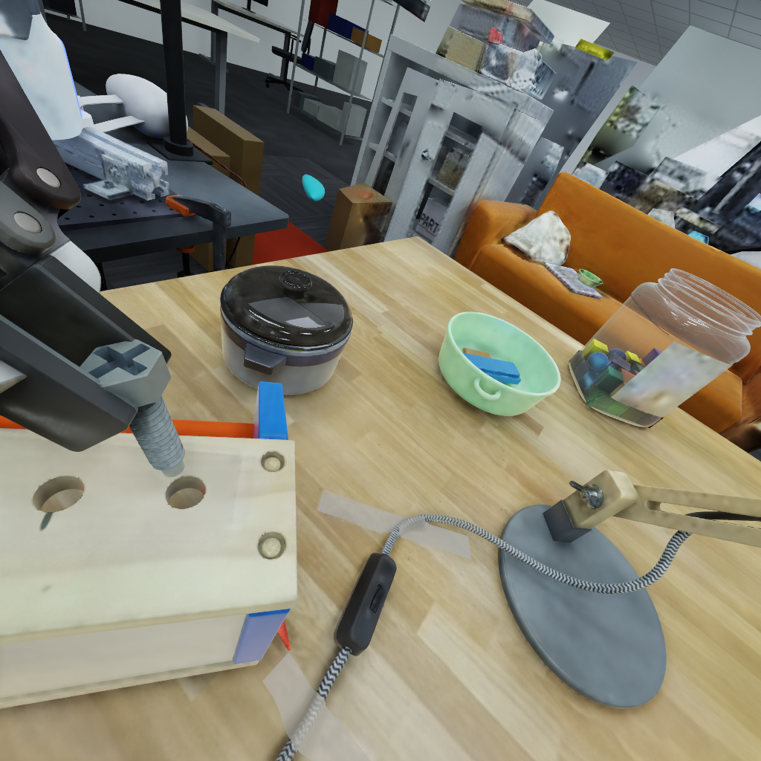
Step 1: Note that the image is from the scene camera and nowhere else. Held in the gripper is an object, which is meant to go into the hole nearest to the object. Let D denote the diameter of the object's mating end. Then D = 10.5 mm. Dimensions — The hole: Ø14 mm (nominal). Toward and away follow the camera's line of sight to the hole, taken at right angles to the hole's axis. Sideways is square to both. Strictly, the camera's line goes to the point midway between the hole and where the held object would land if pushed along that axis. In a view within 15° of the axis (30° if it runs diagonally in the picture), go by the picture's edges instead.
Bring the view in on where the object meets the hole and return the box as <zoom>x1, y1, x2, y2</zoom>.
<zoom>110, 380, 260, 530</zoom>
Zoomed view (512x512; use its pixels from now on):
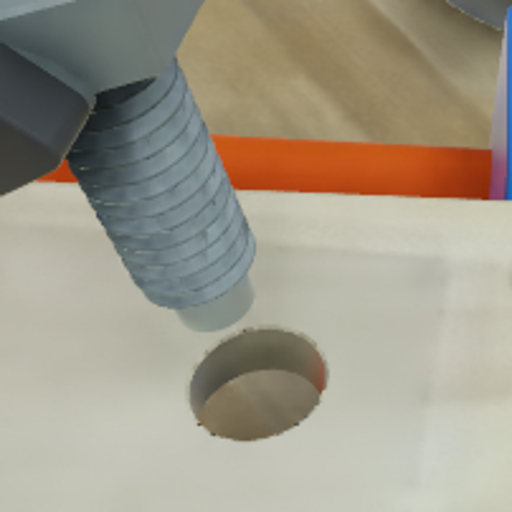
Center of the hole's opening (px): [258, 381]
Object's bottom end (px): [218, 304]
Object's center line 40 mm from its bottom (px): [86, 38]
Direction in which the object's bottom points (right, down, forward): [-0.11, 0.73, 0.68]
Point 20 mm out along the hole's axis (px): [253, 289]
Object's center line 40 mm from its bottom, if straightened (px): [195, 55]
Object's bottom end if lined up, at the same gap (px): [254, 305]
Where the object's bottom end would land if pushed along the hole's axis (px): [225, 382]

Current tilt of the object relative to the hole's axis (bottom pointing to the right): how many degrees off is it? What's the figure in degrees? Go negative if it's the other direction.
11
